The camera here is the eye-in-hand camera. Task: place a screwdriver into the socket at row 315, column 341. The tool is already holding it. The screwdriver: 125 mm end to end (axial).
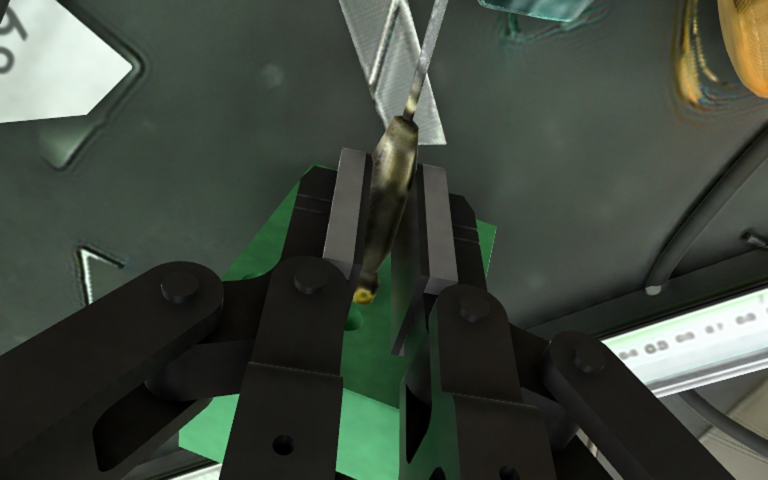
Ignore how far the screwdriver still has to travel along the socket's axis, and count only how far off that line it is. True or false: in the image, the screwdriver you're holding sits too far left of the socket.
False

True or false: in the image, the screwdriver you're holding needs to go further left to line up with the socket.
True

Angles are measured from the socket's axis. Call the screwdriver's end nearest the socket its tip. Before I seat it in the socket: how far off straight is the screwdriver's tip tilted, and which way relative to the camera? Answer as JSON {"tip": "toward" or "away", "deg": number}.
{"tip": "away", "deg": 2}

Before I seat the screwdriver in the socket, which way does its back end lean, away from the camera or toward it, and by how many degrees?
Toward the camera, by 2 degrees.

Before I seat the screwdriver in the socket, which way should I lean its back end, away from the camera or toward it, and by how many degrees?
Away from the camera, by 2 degrees.

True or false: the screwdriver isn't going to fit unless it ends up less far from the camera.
True

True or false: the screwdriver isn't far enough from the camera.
False
